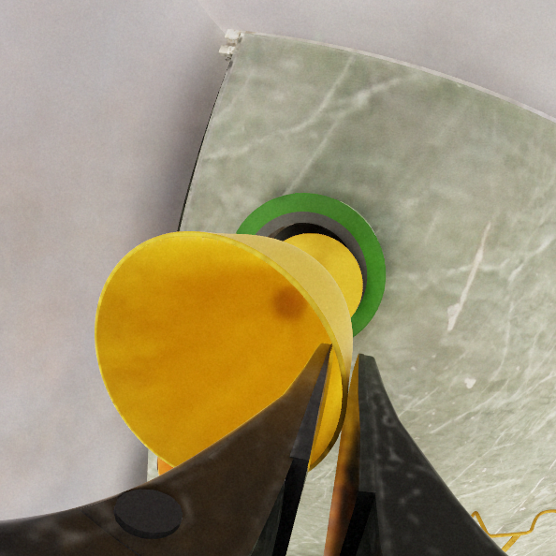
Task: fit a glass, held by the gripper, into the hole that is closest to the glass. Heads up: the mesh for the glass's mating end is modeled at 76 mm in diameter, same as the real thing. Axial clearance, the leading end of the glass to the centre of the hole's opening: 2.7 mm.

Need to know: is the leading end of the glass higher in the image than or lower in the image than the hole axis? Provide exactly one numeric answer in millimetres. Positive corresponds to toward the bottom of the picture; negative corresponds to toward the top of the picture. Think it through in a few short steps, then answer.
Leading end at (311, 284), hole at (302, 275)
Gap along the axis ≈ 2.7 mm
Pushed straight in, it lands at (311, 283)
Its miss has a component of 7.9 px toward the bottom of the picture
Scale that way ≈ 1.31 px/mm
Offset = 7.9 / 1.31 = 6.0 mm
Answer: 6.0
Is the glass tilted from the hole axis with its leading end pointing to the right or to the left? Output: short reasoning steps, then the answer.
Leading end at (311, 284)
50 mm back along its center line: (294, 298)
If it were straight, that would be at (298, 302)
The difference has a component of 3.4 px to the left
At about 1.65 px/mm, that's 3.4 / 1.65 = 2.1 mm
Its tail end leans asin(2.1 / 50) = 2° that way, so its leading end points to the right
Answer: Right
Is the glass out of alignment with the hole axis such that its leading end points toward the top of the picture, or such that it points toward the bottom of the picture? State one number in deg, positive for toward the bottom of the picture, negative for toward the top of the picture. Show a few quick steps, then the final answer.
Leading end at (311, 284)
50 mm back along its center line: (294, 298)
If it were straight, that would be at (298, 302)
The difference has a component of 4.0 px toward the top of the picture
At about 1.61 px/mm, that's 4.0 / 1.61 = 2.5 mm
Its tail end leans asin(2.5 / 50) = 3° that way, so its leading end points toward the bottom of the picture
Answer: 3
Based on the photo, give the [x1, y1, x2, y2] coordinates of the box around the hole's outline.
[252, 223, 355, 325]
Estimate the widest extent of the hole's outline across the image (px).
105
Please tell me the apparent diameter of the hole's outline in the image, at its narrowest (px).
101
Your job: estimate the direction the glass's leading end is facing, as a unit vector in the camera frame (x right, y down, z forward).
[0.19, 0.00, 0.98]
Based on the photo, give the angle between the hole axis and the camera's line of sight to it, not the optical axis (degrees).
15
